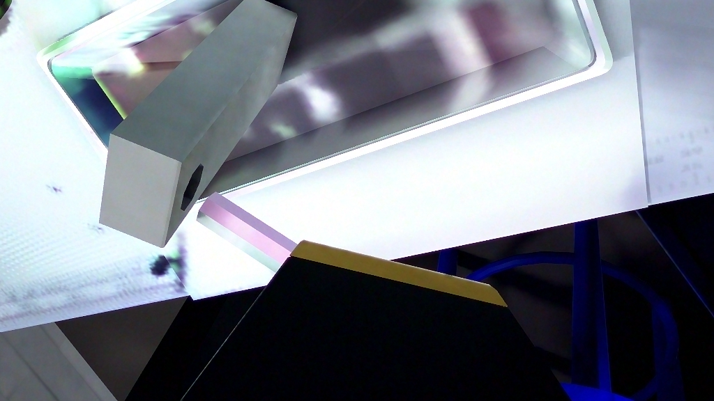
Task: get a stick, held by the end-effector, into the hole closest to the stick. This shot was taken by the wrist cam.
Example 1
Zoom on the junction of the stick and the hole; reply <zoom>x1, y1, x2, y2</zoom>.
<zoom>150, 110, 350, 310</zoom>
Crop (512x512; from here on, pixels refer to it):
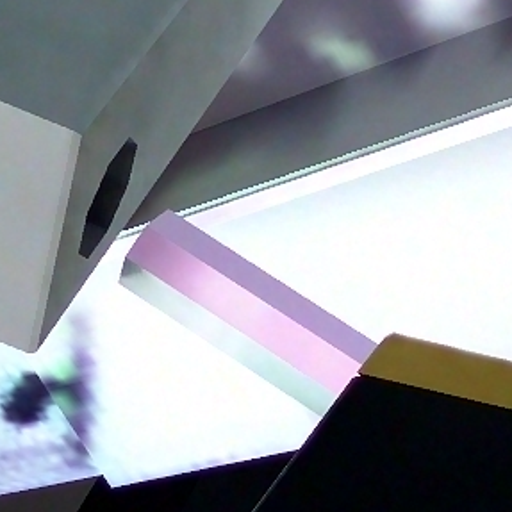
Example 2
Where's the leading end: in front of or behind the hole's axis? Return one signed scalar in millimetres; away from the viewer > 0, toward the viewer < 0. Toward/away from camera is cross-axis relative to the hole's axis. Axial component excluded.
4
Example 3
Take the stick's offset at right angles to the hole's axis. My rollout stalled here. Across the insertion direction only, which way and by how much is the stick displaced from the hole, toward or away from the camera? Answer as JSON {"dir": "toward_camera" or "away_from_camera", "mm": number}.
{"dir": "away_from_camera", "mm": 4}
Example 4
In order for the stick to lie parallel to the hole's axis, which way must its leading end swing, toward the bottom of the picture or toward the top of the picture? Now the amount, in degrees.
10.4° down
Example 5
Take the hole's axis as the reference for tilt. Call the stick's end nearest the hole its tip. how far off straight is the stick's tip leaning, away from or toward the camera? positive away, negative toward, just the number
+10.6°
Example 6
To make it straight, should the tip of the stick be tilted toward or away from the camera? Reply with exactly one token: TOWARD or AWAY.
TOWARD
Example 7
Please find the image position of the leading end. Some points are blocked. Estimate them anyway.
(148, 249)
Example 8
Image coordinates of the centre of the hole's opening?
(108, 198)
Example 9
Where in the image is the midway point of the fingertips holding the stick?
(483, 440)
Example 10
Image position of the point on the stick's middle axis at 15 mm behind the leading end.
(294, 344)
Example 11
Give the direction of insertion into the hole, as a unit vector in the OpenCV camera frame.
[-0.93, -0.38, -0.01]
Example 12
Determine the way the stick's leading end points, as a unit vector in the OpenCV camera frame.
[-0.84, -0.52, 0.18]
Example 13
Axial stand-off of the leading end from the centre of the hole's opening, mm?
4 mm
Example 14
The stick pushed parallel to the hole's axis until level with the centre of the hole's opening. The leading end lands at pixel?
(104, 231)
